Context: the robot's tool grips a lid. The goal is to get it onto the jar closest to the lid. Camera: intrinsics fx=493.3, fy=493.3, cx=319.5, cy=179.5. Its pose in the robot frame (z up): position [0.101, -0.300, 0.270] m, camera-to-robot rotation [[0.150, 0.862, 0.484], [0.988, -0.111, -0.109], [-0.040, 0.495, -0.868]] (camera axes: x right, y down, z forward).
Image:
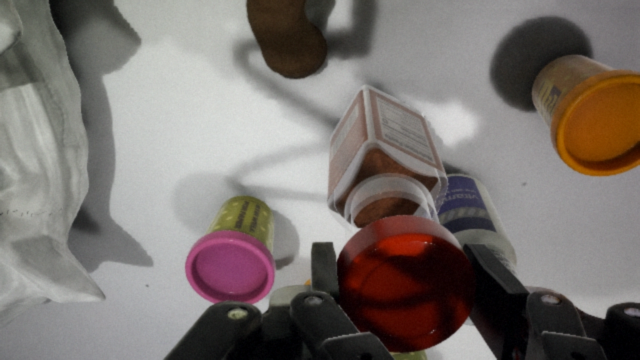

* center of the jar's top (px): [392, 232]
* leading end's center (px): [399, 274]
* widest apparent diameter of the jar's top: 95 px
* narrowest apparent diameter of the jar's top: 77 px
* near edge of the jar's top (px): [386, 192]
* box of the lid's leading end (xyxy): [334, 214, 464, 328]
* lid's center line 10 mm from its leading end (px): [405, 291]
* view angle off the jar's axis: 36°
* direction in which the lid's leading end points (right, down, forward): [-0.04, -0.36, 0.93]
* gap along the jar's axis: 33.9 mm
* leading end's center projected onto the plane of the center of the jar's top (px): [391, 217]
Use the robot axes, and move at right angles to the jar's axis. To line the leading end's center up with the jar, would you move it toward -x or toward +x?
+x
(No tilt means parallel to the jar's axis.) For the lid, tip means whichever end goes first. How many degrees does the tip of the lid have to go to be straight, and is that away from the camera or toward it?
8°, toward the camera
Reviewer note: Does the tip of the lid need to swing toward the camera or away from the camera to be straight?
The tip needs to swing 8° toward the camera.
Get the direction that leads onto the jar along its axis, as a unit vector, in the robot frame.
[0.00, 0.00, -1.00]
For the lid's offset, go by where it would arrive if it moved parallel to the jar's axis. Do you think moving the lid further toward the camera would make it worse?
Yes
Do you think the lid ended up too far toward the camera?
Yes
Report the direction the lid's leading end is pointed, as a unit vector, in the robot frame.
[0.13, -0.10, -0.99]
